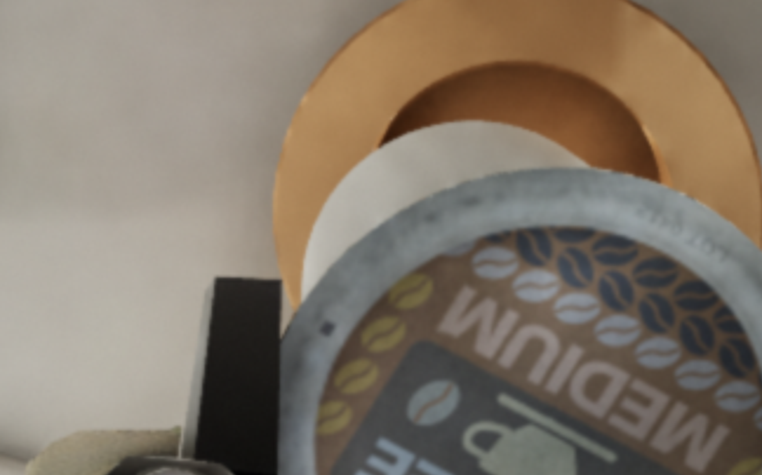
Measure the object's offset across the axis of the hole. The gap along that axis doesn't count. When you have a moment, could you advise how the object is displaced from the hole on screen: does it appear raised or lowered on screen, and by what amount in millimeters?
Lowered, 2.5 mm
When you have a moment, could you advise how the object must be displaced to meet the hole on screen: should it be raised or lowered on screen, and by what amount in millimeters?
Raised, 2.5 mm
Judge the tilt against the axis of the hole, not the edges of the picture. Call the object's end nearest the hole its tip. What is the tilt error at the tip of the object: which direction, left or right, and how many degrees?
Left, 10°
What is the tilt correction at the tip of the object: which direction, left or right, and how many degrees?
Right, 10°
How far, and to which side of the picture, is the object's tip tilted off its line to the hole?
10° to the left
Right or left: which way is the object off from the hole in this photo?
It's off to the left.
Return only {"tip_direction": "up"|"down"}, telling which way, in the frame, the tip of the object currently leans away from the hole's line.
{"tip_direction": "up"}
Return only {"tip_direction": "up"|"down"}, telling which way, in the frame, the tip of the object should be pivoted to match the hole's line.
{"tip_direction": "down"}
